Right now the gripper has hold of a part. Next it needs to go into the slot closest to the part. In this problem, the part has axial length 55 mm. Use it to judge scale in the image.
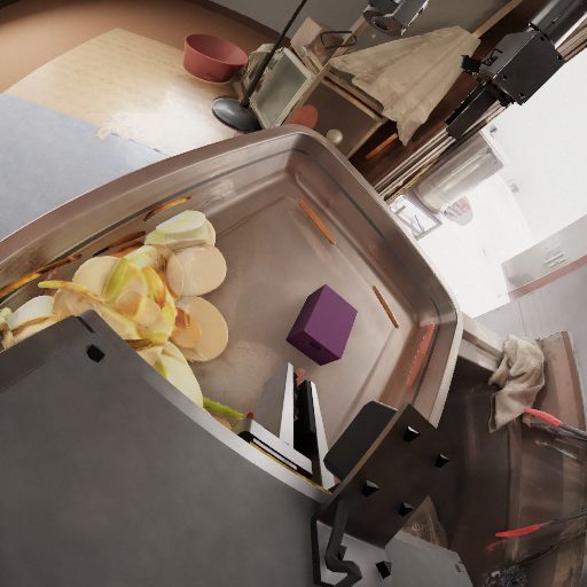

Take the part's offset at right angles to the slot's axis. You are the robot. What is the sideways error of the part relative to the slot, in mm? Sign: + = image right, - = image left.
-1.4 mm

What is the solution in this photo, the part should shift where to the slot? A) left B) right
B

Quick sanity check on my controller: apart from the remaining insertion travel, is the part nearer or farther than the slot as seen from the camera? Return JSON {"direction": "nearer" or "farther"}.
{"direction": "nearer"}

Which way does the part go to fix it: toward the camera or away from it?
Away from the camera, 5.0 mm.
